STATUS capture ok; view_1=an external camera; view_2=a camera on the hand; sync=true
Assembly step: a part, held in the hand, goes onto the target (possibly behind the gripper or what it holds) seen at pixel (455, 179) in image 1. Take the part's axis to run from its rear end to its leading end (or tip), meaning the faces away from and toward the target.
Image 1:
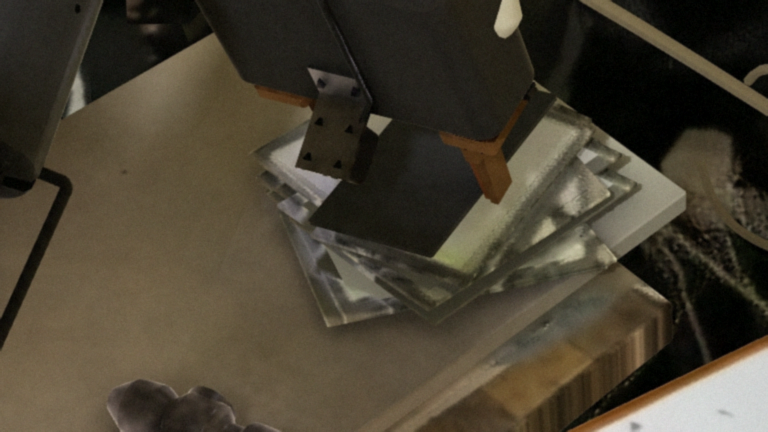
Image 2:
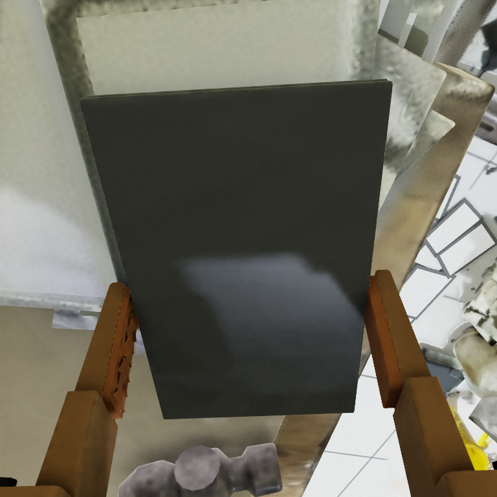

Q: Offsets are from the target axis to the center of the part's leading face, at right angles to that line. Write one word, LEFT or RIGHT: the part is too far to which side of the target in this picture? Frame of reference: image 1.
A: LEFT

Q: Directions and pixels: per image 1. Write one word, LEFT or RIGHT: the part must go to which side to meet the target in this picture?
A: RIGHT

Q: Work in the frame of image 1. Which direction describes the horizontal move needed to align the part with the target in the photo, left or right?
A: Right

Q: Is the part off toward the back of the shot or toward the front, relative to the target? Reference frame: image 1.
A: Toward the front

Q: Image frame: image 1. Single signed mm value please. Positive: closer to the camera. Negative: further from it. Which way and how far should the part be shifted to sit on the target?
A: -13

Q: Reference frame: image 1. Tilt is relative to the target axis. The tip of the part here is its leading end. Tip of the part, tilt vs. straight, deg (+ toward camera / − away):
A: 3.5°

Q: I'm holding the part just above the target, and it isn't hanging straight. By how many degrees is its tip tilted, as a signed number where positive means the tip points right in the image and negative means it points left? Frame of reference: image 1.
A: 6.9°

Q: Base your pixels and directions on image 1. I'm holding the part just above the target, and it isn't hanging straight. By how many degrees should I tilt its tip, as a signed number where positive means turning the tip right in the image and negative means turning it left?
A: -6.9°

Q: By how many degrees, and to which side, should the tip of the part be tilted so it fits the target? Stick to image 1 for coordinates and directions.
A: 6.9° to the left
